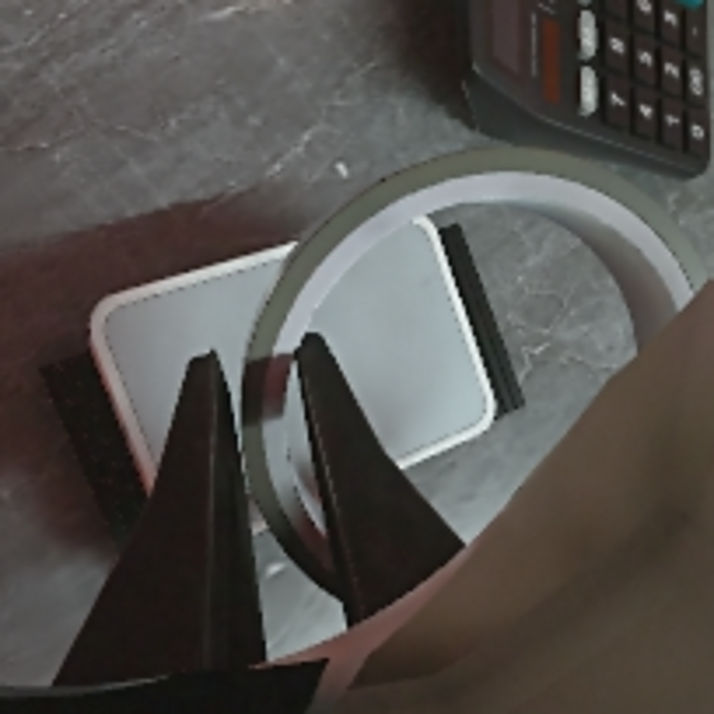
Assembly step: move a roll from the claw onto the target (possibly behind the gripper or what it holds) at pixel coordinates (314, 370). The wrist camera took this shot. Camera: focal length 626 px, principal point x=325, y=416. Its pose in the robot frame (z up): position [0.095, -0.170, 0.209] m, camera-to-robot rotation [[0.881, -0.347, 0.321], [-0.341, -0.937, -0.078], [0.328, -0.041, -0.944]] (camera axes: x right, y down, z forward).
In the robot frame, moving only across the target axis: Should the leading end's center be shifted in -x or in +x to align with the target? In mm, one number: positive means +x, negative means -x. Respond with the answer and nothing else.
-11.7
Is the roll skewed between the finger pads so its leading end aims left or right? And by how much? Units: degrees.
3 deg left
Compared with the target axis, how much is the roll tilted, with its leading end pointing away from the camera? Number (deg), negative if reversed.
16
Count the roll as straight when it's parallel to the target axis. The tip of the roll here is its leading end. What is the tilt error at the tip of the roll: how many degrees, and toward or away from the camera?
16° away from the camera
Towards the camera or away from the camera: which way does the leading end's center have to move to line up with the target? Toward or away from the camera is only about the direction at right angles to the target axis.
towards
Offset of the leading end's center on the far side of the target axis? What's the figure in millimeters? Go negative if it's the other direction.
13.6
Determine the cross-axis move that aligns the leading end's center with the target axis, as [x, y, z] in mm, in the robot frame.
[-11.7, 15.0, 0.0]
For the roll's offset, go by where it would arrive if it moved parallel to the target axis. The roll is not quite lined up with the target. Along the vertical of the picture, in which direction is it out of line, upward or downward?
Downward
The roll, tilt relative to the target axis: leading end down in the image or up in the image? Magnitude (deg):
15 deg up
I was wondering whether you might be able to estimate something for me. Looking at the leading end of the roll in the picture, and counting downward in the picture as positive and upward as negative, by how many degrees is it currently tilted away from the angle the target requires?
-15°
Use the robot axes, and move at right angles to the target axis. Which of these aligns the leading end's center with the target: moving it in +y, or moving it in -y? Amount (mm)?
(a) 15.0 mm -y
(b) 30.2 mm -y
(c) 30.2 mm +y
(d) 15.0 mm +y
d
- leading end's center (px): x=463, y=395
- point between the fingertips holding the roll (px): x=265, y=371
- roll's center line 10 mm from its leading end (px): x=480, y=408
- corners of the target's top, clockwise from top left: x=74, y=302, x=429, y=200, x=505, y=424, x=179, y=570
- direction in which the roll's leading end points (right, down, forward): [-0.12, -0.28, 0.95]
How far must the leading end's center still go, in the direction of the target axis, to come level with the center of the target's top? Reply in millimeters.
Unclear from this far: roughly 41 to 59 mm. A closer look would settle it.
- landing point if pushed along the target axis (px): x=370, y=407
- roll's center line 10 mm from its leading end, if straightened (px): x=491, y=391
